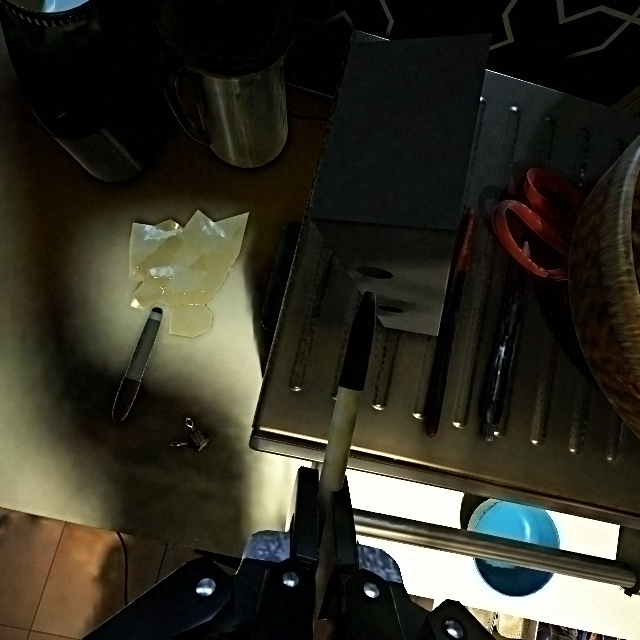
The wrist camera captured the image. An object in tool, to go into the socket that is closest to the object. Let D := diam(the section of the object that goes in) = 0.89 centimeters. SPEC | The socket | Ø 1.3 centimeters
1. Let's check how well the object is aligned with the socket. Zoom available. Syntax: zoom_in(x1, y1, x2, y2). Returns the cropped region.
zoom_in(300, 250, 440, 390)
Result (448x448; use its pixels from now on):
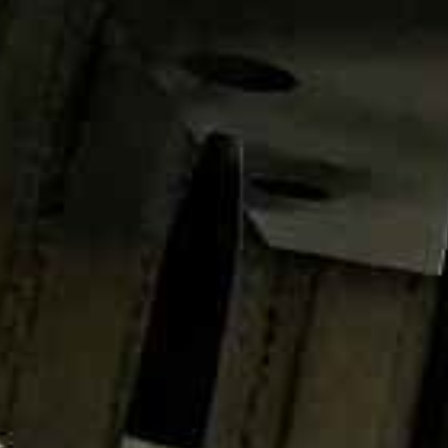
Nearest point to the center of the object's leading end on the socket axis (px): (225, 132)
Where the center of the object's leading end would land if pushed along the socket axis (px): (237, 77)
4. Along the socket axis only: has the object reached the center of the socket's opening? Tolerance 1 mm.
No
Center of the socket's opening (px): (237, 73)
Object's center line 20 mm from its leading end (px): (188, 314)
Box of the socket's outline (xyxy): [178, 52, 297, 92]
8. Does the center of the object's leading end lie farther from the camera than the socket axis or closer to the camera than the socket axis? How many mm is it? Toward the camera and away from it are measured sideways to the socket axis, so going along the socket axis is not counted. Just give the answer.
1.7 mm farther
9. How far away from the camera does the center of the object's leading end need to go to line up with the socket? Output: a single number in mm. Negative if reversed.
-1.7
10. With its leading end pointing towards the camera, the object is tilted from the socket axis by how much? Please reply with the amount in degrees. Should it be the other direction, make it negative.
2
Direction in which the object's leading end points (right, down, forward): [0.21, -0.97, 0.10]
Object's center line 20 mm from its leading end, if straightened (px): (188, 314)
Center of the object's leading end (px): (225, 136)
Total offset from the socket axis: 1.7 mm
